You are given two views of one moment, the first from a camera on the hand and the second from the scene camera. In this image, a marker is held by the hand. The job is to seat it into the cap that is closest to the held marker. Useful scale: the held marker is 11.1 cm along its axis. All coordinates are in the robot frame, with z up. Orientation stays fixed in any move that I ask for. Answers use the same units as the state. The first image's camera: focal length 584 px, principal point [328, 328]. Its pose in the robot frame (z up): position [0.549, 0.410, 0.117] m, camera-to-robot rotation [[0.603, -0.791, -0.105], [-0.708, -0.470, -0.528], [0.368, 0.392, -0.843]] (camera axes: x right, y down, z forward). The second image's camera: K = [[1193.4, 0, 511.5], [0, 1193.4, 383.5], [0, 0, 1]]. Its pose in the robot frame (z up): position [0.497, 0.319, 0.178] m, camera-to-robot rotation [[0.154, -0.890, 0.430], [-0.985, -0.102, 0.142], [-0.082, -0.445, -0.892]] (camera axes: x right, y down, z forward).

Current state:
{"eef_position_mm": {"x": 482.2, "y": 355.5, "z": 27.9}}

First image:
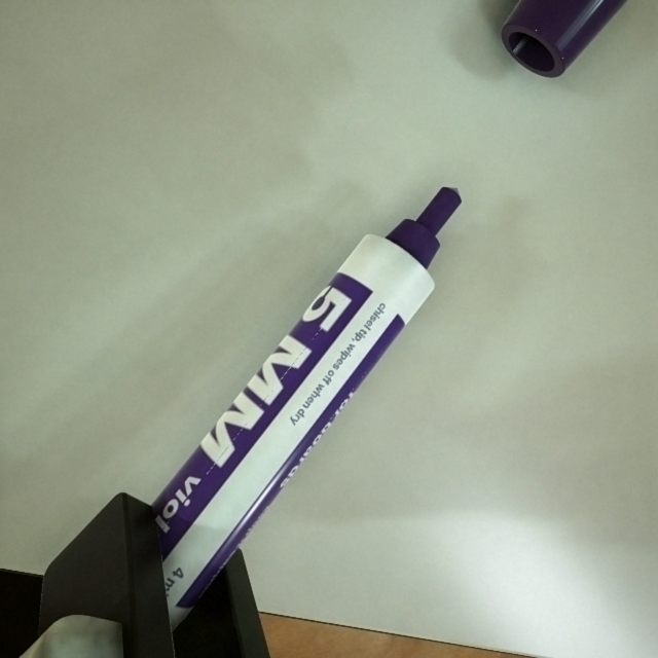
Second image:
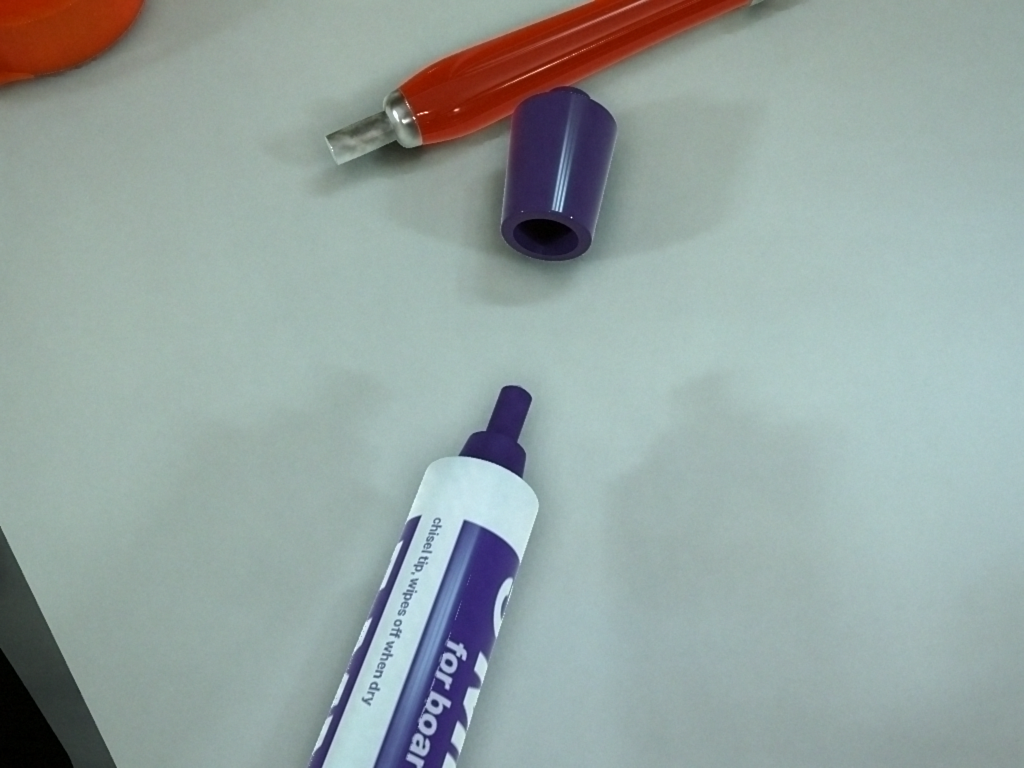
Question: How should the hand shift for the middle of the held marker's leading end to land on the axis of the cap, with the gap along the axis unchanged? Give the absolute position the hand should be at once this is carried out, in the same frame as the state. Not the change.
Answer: {"x": 482.2, "y": 356.5, "z": 20.5}
